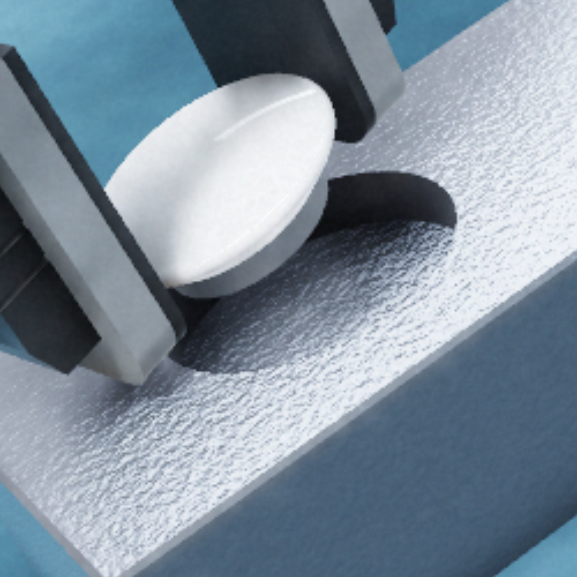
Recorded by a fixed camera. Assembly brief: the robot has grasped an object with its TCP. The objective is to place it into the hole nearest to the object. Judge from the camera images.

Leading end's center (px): x=246, y=227
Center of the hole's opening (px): x=302, y=267
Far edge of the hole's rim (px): x=268, y=202
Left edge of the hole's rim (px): x=156, y=339
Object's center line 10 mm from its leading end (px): x=193, y=159
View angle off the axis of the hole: 61°
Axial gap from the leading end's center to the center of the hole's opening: 4.8 mm
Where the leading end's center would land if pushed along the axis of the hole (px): x=265, y=264
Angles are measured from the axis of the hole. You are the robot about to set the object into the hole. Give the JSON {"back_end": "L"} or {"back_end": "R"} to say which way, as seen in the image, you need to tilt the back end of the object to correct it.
{"back_end": "R"}
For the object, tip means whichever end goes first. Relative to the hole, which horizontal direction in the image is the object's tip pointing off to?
Right
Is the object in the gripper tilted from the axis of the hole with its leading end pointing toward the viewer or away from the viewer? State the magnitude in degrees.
Away, 5°
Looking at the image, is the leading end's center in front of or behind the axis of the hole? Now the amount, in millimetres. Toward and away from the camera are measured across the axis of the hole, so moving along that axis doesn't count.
Behind, 4.1 mm
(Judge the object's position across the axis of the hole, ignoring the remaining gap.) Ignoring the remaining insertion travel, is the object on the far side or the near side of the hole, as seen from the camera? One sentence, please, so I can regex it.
It is on the far side.
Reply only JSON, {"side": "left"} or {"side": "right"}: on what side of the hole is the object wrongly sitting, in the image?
{"side": "left"}
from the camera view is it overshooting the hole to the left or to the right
to the left
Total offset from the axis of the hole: 5.2 mm
